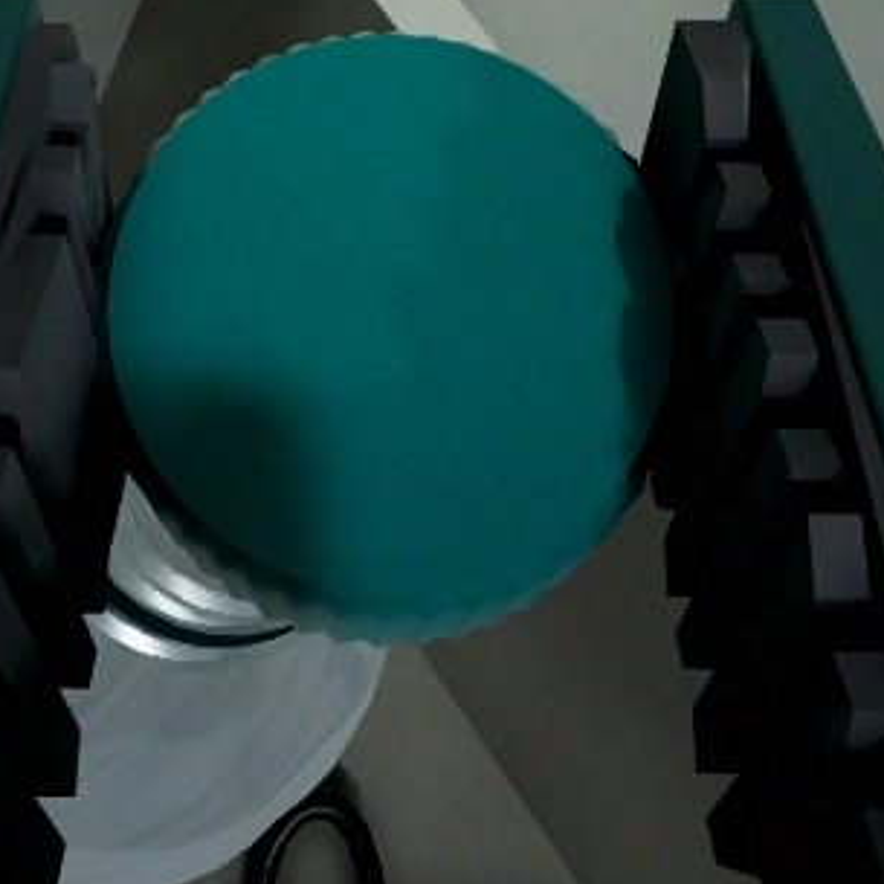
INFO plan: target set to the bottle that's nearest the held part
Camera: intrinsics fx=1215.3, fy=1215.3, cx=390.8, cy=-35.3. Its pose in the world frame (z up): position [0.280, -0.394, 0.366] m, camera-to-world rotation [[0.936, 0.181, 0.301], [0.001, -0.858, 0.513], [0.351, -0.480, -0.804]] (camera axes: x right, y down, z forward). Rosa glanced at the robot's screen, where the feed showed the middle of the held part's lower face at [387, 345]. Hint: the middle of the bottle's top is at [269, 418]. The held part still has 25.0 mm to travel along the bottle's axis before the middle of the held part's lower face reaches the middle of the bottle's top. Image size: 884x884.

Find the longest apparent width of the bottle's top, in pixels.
386

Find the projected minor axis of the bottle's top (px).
352

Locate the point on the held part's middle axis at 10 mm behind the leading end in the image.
[391, 291]

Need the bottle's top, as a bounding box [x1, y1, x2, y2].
[84, 242, 436, 627]

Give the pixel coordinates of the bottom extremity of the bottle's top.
[258, 628]

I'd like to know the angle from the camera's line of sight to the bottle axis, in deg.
18

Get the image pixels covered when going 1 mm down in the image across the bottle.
13.7

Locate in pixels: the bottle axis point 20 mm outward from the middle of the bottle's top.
[354, 361]

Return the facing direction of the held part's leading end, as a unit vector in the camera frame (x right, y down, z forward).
[-0.02, 0.55, 0.84]

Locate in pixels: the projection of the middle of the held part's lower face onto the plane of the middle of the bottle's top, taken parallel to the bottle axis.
[274, 419]

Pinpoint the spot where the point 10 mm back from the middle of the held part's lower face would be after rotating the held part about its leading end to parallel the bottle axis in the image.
[453, 302]

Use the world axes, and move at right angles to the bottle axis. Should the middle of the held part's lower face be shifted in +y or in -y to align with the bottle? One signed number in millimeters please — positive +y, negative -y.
0.1

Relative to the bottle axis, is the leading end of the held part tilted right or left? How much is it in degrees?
19° right

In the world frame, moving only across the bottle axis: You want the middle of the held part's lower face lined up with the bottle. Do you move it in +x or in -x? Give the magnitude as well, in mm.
0.4 mm -x

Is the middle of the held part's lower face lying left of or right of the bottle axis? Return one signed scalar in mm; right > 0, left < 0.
0.4

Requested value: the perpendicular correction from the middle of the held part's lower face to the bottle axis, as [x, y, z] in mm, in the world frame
[-0.4, 0.1, 0.0]

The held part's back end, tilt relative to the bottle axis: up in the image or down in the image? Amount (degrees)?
2° up

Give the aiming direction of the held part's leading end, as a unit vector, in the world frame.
[0.33, -0.04, -0.94]

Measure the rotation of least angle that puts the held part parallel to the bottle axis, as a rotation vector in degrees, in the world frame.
[2, 19, 0]
